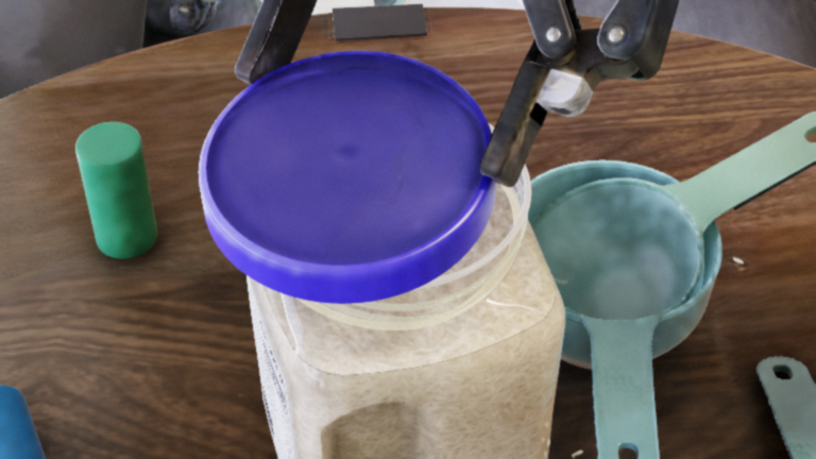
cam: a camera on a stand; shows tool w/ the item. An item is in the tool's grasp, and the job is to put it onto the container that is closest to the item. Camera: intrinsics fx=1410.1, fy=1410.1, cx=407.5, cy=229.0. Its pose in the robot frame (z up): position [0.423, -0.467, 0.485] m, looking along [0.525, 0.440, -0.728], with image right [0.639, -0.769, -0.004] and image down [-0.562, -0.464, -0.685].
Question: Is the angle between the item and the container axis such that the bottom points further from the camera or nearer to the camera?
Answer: further

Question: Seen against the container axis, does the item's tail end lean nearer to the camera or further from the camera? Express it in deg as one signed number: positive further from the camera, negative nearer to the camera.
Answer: -5

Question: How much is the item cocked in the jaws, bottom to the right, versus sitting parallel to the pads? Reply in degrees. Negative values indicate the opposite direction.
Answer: -2

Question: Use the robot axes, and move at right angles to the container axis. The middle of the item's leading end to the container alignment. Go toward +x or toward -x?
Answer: +x

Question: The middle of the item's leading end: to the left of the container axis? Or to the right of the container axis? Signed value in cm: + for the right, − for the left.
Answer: -1.58

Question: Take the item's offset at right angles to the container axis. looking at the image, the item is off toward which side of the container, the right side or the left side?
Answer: the left side

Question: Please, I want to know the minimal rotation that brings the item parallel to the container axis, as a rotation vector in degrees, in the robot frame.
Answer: [-1, 6, 0]

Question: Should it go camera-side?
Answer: No.

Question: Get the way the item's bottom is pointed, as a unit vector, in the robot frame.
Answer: [0.10, 0.02, -0.99]
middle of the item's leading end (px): (349, 185)
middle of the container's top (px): (398, 186)
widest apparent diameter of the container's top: 267 px
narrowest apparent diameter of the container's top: 186 px
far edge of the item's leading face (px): (347, 80)
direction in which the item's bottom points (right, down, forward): [0.06, 0.62, 0.79]
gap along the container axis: 1.00 cm
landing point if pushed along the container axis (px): (350, 207)
